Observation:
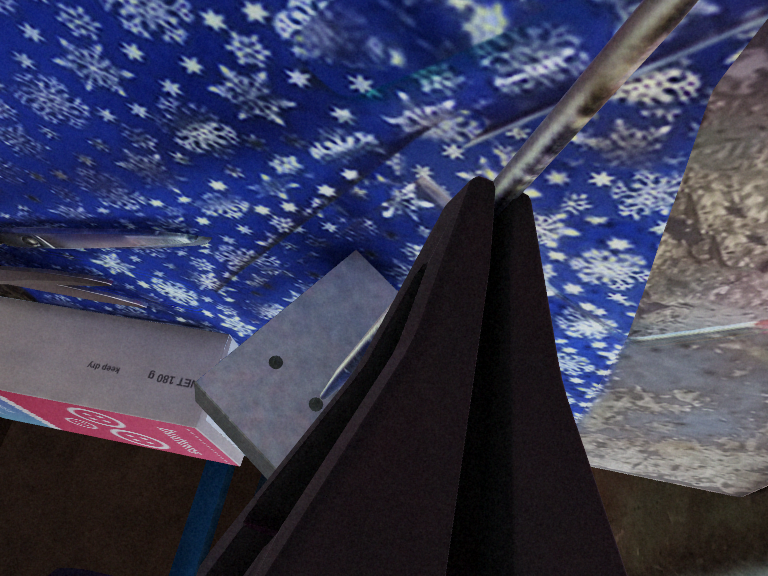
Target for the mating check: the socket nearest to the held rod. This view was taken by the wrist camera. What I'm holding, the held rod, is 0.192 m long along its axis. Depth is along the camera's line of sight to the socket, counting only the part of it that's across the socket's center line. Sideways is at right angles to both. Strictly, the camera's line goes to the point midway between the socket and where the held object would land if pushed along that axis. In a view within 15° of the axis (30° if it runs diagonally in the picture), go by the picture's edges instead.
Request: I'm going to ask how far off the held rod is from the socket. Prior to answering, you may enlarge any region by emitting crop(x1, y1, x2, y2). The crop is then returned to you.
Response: crop(260, 350, 360, 450)
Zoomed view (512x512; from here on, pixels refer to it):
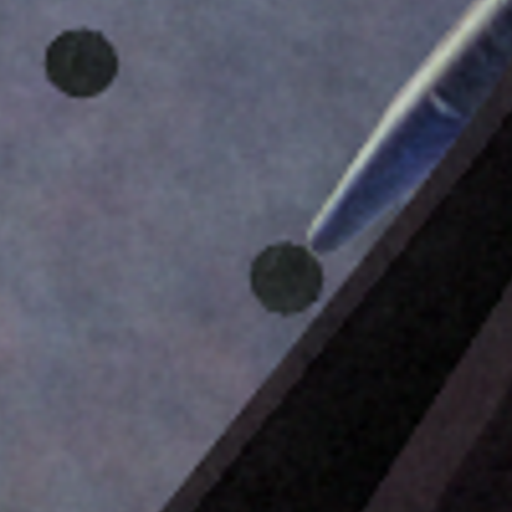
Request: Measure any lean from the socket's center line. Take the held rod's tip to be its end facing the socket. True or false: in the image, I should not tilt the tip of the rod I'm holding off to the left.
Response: True
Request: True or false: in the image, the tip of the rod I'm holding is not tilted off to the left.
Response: False
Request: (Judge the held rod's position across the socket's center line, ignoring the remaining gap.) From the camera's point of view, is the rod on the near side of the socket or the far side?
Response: The near side.
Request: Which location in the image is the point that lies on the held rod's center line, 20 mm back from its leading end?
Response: [390, 165]
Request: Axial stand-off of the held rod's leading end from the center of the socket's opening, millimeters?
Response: 20.1 mm
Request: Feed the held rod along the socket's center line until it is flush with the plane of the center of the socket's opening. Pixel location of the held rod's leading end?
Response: [276, 316]
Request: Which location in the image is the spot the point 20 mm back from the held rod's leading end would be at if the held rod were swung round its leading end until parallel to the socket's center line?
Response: [372, 159]
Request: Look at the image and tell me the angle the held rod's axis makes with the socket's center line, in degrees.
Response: 3
